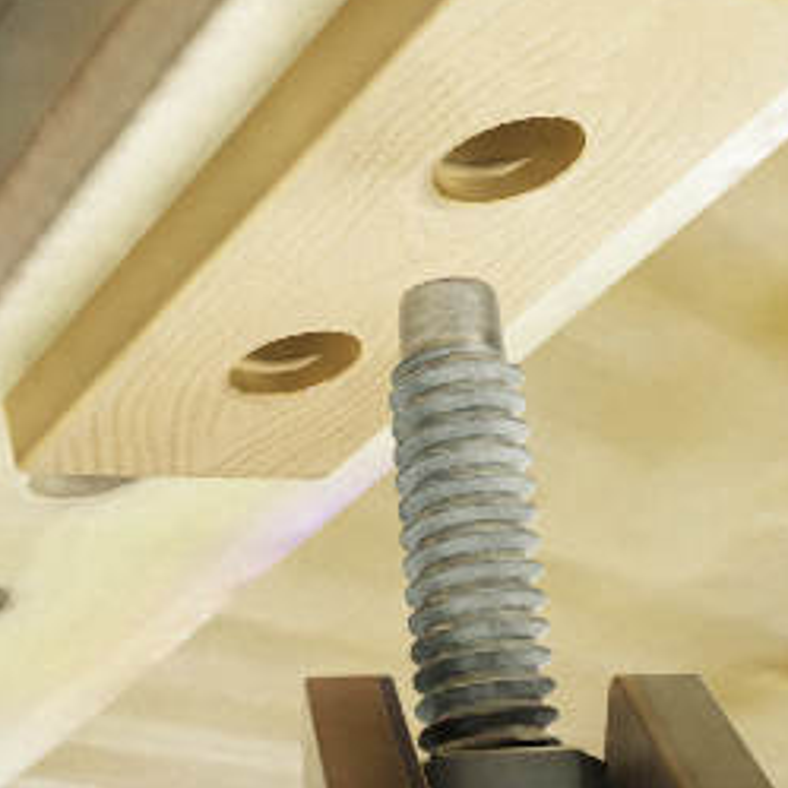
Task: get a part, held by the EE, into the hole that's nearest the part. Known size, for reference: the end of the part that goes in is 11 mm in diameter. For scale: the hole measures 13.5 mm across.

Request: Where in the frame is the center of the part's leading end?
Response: (446,294)

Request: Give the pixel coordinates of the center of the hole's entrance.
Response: (510,163)

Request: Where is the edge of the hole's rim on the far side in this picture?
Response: (518,198)

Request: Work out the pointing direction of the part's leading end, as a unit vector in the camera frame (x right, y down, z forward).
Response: [-0.05, -0.96, 0.28]

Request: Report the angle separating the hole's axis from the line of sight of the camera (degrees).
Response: 62°

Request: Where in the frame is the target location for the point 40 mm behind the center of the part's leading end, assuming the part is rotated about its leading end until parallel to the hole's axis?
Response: (572,738)

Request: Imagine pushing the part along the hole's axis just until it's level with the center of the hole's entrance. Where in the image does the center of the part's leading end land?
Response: (414,180)

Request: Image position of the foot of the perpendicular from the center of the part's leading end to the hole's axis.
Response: (544,276)

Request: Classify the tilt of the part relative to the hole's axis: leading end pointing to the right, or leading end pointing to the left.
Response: Right

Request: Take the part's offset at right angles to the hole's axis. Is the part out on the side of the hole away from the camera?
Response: No

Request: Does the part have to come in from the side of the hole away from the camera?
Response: No

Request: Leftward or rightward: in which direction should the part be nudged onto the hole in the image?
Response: Rightward
